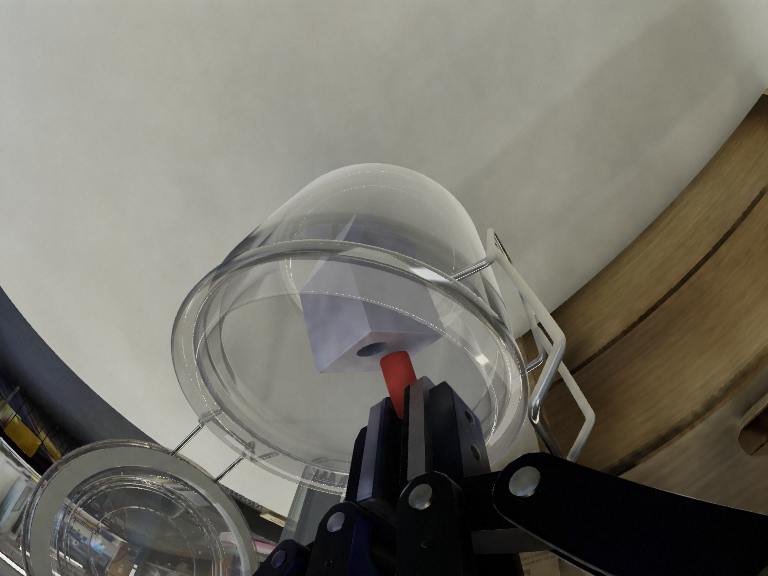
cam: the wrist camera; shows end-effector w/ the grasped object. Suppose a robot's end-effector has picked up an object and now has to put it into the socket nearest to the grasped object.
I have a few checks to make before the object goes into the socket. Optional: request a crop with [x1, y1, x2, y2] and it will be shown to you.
[330, 290, 440, 400]
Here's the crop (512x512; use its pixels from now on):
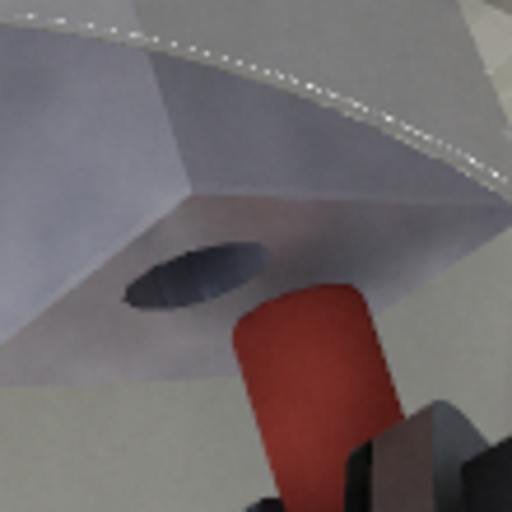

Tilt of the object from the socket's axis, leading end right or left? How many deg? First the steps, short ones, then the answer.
Leading end at x=294, y=309
10 mm back along its center line: x=342, y=447
If it were straight, that would be at x=342, y=447
The difference has a component of 0.1 px left
At about 15.47 px/mm, that's 0.1 / 15.47 = 0.0 mm
Its tail end leans asin(0.0 / 10) = 0° that way
Answer: 0°

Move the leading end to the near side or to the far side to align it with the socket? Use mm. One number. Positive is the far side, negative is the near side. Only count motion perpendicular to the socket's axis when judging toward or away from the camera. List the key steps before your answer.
Leading end at x=294, y=309, socket at x=197, y=277
Gap along the axis ≈ 2.5 mm
Pushed straight in, it lands at x=283, y=275
Its miss has a component of 24.0 px to the far side
Scale that way ≈ 4.92 px/mm
Offset = 24.0 / 4.92 = 4.9 mm
Answer: -4.9

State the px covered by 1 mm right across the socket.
15.5

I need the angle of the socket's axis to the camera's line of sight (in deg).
71°

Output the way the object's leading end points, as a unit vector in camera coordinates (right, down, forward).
[-0.30, -0.83, 0.48]
